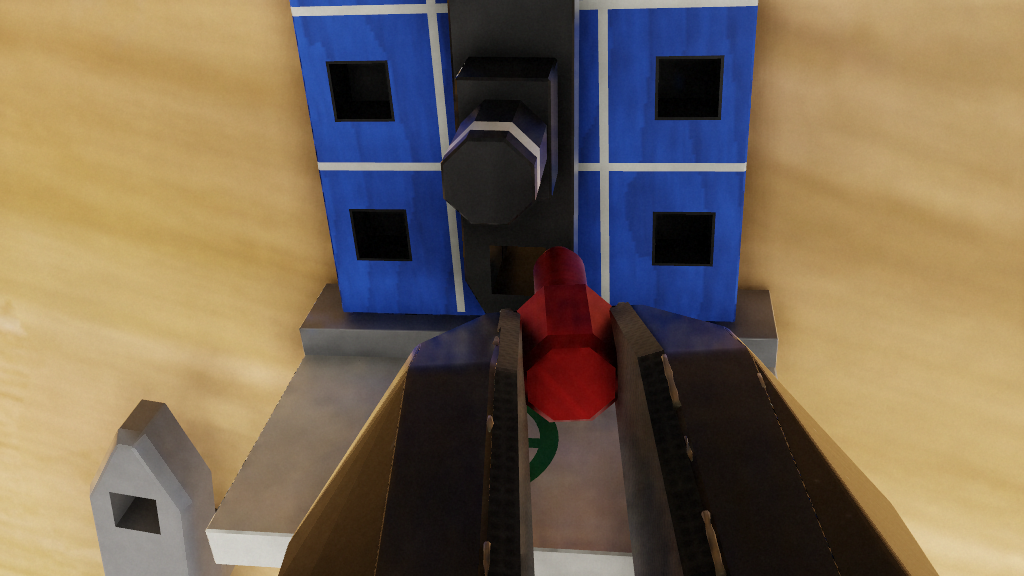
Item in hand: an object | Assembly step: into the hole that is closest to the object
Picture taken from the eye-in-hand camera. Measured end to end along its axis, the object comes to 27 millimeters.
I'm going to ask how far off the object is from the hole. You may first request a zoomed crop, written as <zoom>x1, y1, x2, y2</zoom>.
<zoom>400, 120, 750, 470</zoom>
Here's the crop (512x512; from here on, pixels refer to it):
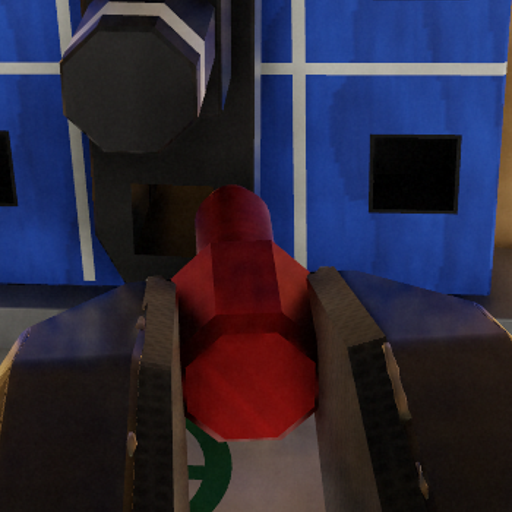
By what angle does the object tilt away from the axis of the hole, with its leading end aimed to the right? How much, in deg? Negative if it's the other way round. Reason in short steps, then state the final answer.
Leading end at (230, 204)
20 mm back along its center line: (244, 332)
If it were straight, that would be at (204, 334)
The difference has a component of 38.1 px to the right
At about 13.44 px/mm, that's 38.1 / 13.44 = 2.8 mm
Its tail end leans asin(2.8 / 20) = 8° that way, so its leading end points to the left
Answer: -8
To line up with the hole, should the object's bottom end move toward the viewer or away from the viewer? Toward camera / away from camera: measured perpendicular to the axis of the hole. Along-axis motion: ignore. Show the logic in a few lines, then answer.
Leading end at (230, 204), hole at (173, 221)
Gap along the axis ≈ 5.6 mm
Pushed straight in, it lands at (236, 174)
Its miss has a component of 60.0 px toward the viewer
Scale that way ≈ 9.53 px/mm
Offset = 60.0 / 9.53 = 6.3 mm
Answer: away
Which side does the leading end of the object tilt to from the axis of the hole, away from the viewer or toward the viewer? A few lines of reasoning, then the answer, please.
Leading end at (230, 204)
20 mm back along its center line: (244, 332)
If it were straight, that would be at (204, 334)
The difference has a component of 9.8 px toward the viewer
At about 11.05 px/mm, that's 9.8 / 11.05 = 0.9 mm
Its tail end leans asin(0.9 / 20) = 3° that way, so its leading end points away from the viewer
Answer: away
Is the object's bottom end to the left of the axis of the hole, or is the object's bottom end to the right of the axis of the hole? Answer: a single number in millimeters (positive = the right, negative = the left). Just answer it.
4.7
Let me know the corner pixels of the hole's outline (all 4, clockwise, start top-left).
(130, 183), (213, 186), (214, 258), (133, 254)
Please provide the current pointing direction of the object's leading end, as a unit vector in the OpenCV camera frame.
[-0.01, -0.50, 0.87]
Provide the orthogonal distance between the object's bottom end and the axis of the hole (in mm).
7.9
